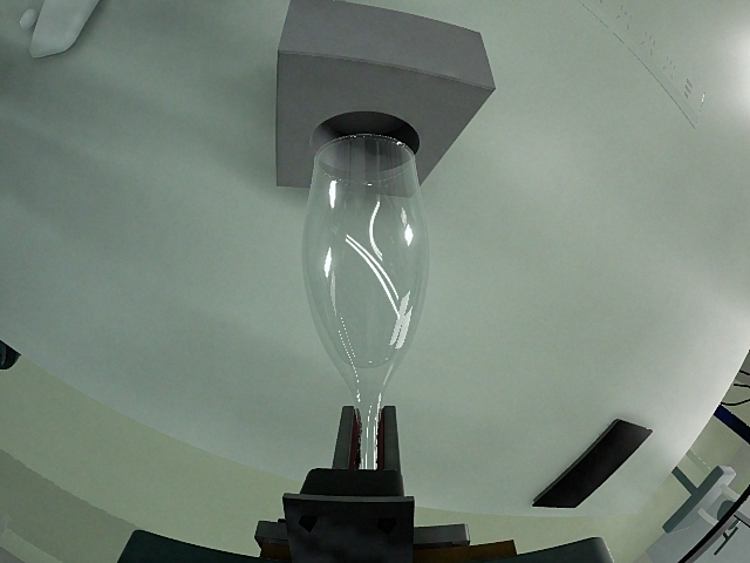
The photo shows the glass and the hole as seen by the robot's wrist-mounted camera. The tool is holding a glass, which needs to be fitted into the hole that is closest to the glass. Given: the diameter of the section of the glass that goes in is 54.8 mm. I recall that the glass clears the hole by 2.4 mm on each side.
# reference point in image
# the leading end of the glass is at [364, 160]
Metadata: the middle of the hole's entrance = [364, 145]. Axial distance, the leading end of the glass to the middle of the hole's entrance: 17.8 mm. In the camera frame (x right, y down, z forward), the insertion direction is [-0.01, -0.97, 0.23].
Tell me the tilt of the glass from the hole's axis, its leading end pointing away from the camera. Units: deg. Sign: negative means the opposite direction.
-2.7

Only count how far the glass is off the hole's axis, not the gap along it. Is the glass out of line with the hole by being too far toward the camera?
Yes

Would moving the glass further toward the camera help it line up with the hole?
No
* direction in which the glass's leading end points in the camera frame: [-0.01, -0.98, 0.18]
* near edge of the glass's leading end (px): [364, 133]
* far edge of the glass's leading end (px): [364, 182]
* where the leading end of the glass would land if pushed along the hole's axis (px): [364, 131]
